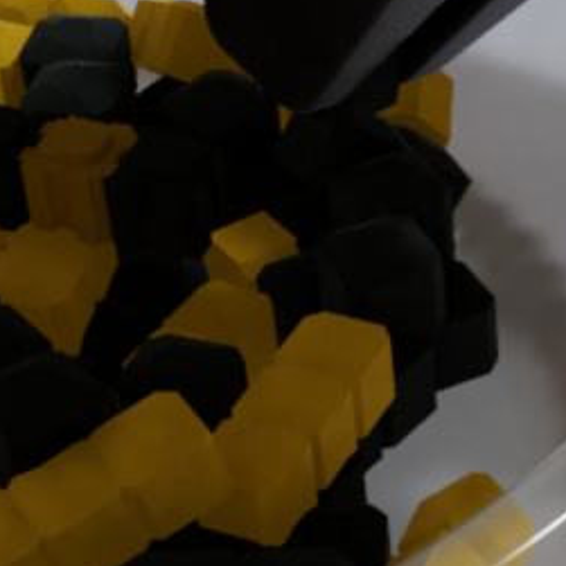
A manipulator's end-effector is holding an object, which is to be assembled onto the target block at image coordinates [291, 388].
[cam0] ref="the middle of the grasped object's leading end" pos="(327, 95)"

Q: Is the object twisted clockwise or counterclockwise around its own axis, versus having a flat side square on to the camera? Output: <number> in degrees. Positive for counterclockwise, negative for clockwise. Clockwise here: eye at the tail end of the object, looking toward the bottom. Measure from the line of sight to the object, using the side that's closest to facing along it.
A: -33.3
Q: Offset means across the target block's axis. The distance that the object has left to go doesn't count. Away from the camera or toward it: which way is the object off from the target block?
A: away
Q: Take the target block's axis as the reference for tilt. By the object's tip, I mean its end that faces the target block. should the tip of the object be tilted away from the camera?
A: yes
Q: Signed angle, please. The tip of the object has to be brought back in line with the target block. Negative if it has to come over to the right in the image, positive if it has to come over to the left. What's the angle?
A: -11.2°
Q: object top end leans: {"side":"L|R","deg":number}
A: {"side":"R","deg":11.2}
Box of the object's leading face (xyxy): [246, 65, 407, 127]
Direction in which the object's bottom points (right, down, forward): [-0.14, 0.85, 0.51]
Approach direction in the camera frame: [0.04, 0.74, 0.67]
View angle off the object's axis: 68.7°
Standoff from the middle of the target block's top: 19 mm
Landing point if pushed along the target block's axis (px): (349, 305)
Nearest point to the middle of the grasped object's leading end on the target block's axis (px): (264, 176)
